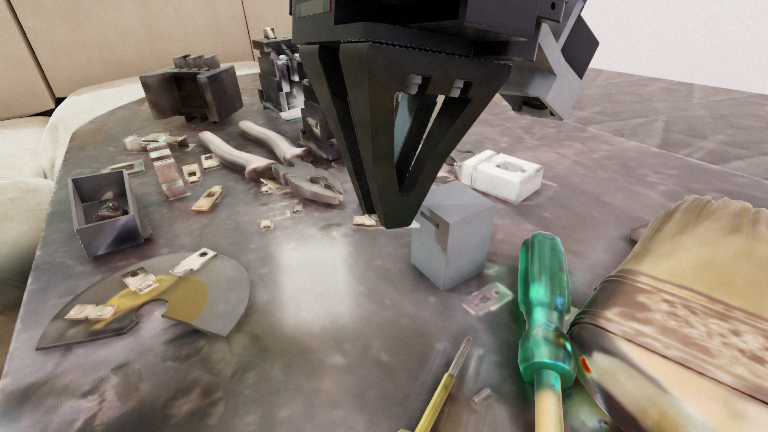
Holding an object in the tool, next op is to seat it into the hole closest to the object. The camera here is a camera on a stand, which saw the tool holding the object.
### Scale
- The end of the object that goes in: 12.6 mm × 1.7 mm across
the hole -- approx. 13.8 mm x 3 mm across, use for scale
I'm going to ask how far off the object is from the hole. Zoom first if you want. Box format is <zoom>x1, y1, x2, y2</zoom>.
<zoom>350, 160, 470, 280</zoom>
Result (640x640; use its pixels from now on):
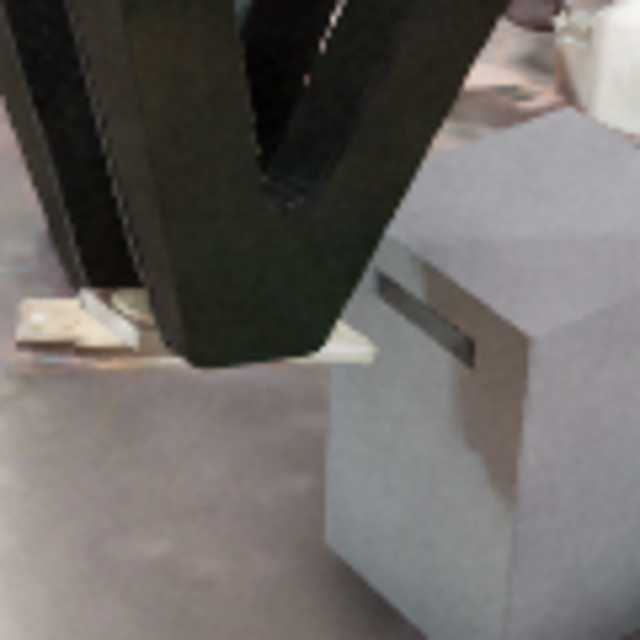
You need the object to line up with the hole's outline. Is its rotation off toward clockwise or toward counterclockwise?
It's off toward counterclockwise.
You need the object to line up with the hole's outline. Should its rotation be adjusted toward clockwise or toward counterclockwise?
It should be adjusted toward clockwise.
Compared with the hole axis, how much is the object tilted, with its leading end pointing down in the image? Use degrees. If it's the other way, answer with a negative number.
19
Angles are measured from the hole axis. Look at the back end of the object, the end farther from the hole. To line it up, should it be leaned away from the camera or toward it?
Away
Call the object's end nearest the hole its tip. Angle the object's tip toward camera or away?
toward
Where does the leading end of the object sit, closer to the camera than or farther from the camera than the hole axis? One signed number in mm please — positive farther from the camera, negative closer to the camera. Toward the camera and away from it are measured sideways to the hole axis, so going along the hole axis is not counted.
-0.6
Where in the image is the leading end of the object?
(336, 328)
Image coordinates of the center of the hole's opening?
(421, 316)
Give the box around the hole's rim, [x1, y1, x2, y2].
[376, 269, 468, 364]
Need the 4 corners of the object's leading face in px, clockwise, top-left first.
(300, 294), (378, 346), (373, 363), (295, 311)
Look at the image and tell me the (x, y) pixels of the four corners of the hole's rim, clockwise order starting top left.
(378, 269), (468, 338), (466, 364), (376, 294)
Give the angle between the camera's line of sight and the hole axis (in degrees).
58°
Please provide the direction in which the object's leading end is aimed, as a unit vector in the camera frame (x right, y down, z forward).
[0.81, 0.05, 0.58]
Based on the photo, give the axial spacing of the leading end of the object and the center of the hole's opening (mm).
9.6 mm
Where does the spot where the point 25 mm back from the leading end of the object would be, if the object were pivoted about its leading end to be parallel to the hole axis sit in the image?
(106, 420)
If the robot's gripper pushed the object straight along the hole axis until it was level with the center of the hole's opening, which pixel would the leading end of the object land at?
(417, 295)
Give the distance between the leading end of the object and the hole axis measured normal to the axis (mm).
2.1 mm
